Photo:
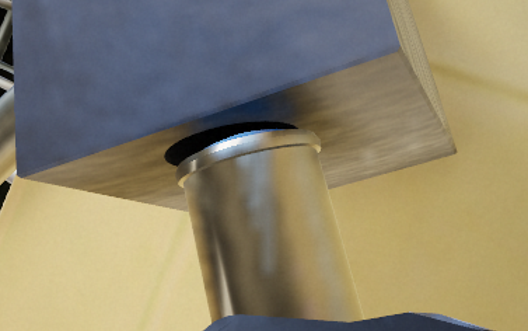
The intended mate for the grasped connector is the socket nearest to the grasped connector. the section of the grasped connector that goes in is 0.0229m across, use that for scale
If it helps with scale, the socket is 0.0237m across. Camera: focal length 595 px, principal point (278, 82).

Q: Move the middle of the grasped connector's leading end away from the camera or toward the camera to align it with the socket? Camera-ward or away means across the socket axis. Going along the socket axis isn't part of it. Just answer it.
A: Away

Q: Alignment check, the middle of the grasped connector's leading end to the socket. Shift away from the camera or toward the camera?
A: Away

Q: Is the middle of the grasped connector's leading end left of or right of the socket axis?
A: Right

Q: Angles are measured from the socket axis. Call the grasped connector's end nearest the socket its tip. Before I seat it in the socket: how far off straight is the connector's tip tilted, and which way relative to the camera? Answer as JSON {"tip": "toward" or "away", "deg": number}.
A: {"tip": "toward", "deg": 4}

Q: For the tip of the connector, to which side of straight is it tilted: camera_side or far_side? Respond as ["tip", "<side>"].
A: ["tip", "camera_side"]

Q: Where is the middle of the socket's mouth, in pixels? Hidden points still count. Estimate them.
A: (233, 146)

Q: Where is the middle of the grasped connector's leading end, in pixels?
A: (243, 137)

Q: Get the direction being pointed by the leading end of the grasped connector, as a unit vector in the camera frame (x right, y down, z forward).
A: [-0.25, -0.92, 0.31]

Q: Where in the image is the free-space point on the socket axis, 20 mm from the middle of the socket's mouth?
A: (254, 265)

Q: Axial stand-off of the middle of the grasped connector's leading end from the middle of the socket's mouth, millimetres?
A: 2 mm

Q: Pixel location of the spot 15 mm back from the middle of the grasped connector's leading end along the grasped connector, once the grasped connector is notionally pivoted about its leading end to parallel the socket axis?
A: (260, 232)

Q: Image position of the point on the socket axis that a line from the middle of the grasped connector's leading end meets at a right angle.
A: (235, 156)

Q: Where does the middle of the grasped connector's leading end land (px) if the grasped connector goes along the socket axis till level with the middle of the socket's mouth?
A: (241, 127)
